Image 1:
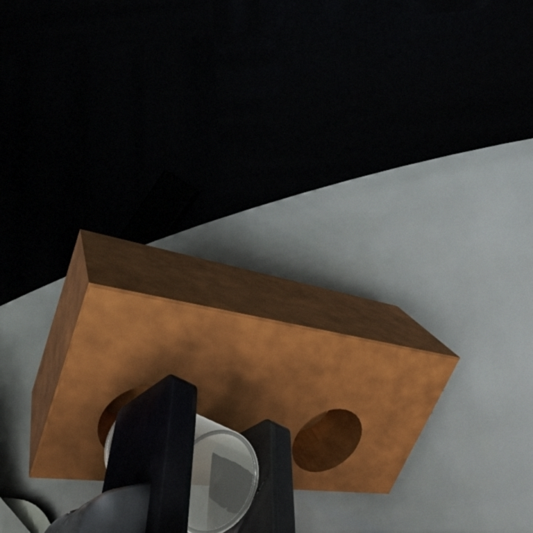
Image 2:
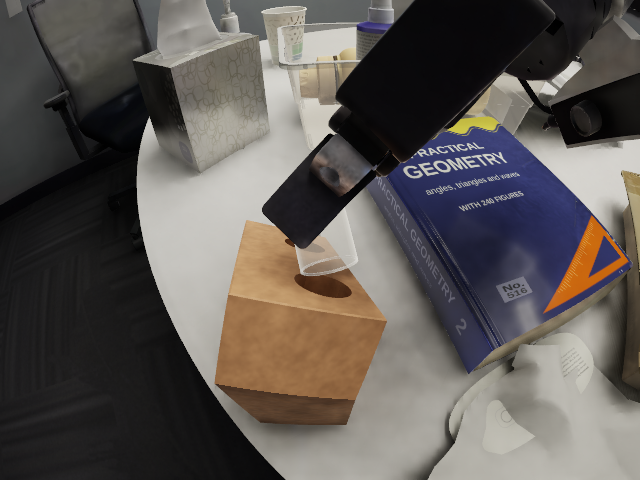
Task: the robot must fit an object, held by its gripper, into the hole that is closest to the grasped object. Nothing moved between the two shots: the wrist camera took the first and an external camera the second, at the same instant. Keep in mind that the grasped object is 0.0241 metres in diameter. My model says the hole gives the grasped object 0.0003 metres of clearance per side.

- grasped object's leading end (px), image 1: (149, 445)
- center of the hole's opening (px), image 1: (144, 423)
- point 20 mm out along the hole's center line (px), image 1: (157, 476)
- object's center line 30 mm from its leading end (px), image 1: (207, 477)
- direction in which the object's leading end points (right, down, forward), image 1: [-0.59, 0.03, 0.81]
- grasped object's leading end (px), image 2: (329, 266)
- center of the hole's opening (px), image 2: (323, 284)
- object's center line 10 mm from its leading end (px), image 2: (324, 242)
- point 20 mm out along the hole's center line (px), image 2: (336, 239)
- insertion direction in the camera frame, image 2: [-0.26, 0.94, 0.21]
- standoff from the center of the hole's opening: 8.4 mm
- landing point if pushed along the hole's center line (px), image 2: (324, 284)
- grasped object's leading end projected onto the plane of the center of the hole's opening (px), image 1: (144, 425)
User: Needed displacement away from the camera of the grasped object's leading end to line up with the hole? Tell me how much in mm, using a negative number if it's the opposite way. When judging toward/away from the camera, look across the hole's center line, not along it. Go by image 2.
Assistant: -0.1
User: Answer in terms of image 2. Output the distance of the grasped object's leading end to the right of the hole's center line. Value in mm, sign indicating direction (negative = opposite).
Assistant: 0.4
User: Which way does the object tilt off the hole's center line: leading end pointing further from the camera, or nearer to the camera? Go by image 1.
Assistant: further
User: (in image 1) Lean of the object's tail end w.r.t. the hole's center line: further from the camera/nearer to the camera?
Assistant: nearer
